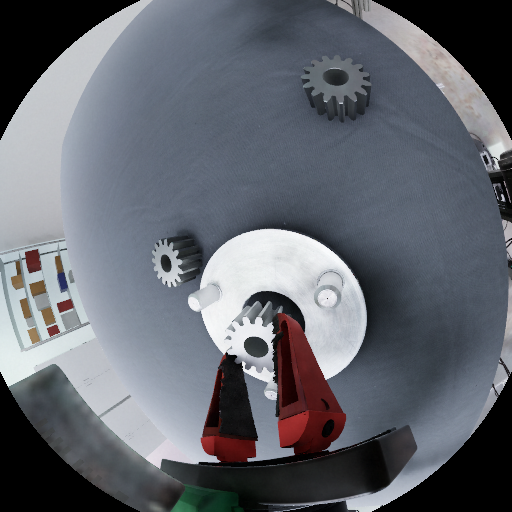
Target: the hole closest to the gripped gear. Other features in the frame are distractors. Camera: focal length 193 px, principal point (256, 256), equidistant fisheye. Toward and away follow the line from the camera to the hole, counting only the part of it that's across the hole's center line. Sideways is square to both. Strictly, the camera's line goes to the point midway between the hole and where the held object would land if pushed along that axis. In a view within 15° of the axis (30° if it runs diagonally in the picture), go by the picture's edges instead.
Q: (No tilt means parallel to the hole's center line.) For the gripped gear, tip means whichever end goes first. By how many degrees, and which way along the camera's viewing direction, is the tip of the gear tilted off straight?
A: 8° away from the camera
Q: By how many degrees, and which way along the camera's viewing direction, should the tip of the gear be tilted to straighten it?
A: 8° toward the camera
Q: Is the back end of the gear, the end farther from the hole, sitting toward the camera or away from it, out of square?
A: Toward the camera
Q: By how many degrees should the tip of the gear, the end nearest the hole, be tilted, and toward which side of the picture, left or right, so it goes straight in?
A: 5° to the right
